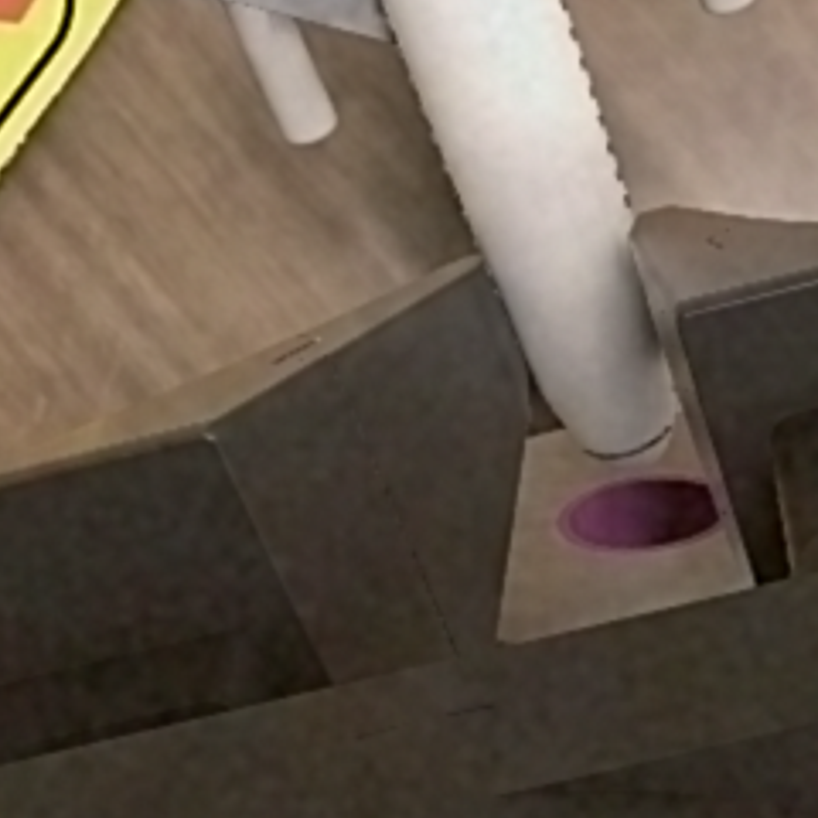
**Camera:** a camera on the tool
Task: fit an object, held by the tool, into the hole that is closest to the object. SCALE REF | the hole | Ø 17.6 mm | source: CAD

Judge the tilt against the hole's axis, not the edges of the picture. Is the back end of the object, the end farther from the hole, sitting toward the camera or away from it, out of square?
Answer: Toward the camera

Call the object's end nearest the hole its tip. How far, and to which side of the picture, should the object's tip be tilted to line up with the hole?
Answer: 11° to the left

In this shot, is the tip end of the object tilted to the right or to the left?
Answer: It's tilted to the right.

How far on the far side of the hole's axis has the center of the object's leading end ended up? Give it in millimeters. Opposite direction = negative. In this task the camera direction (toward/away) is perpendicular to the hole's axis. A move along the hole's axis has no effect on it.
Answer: 4.5

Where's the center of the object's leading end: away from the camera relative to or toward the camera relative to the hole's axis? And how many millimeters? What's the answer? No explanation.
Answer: away, 4.5 mm

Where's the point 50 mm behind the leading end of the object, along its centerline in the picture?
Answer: (498, 80)

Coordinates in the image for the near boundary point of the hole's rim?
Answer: (651, 547)

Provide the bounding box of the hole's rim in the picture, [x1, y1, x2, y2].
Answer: [568, 479, 727, 548]

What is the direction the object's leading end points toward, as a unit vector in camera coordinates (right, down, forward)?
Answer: [0.25, 0.77, 0.58]

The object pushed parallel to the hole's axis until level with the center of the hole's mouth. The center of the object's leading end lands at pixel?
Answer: (643, 496)

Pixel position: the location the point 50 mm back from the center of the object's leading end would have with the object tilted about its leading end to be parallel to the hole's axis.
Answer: (587, 16)
